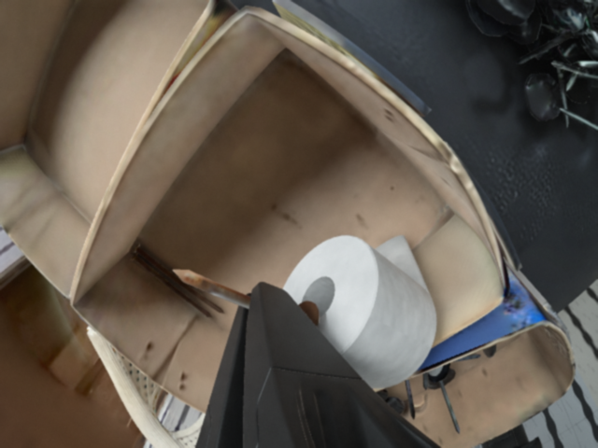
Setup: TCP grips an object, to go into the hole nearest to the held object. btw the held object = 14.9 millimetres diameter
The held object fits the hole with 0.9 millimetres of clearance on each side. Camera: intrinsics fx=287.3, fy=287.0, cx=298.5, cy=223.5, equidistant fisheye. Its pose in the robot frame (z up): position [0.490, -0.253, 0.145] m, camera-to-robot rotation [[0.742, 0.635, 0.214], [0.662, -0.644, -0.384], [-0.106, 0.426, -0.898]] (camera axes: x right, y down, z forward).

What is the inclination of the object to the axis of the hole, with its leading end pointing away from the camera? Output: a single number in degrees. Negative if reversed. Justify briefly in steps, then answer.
Leading end at (305, 323)
30 mm back along its center line: (223, 292)
If it were straight, that would be at (225, 285)
The difference has a component of 0.4 px nearer to the camera
At about 1.22 px/mm, that's 0.4 / 1.22 = 0.3 mm
Its back end leans asin(0.3 / 30) = 1° that way, so its leading end points further from the camera
Final answer: 1

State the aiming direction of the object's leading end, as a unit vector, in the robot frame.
[0.95, 0.04, -0.30]

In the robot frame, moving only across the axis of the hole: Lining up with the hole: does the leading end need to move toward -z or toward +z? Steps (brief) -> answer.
Move toward the bottom of the picture ≈ -9.5 mm, along [0.16, -0.75, 0.64]
Move further from the camera ≈ 4.7 mm, along [-0.19, -0.66, -0.73]
z: -9.5 × 0.64 + 4.7 × -0.73 = -9.5 mm
Final answer: -z

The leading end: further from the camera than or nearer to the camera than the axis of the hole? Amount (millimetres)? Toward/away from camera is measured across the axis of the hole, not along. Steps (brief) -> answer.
Leading end at (305, 323), hole at (317, 298)
Gap along the axis ≈ 2.9 mm
Pushed straight in, it lands at (312, 326)
Its miss has a component of 8.4 px nearer to the camera
Scale that way ≈ 1.78 px/mm
Offset = 8.4 / 1.78 = 4.7 mm
Final answer: 4.7 mm nearer

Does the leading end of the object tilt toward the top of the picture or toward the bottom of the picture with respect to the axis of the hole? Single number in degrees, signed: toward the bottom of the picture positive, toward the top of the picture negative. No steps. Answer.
-4

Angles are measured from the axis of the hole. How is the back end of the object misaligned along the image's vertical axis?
Tilted down

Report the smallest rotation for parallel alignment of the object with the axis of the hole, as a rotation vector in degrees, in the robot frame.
[-1, -3, -2]

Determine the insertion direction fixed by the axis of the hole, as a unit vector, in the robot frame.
[0.97, 0.00, -0.25]

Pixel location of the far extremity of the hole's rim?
(304, 293)

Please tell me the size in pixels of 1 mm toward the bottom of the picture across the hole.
2.9

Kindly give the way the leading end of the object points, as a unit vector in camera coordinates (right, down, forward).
[0.77, 0.45, 0.45]

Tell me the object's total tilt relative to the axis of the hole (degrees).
4
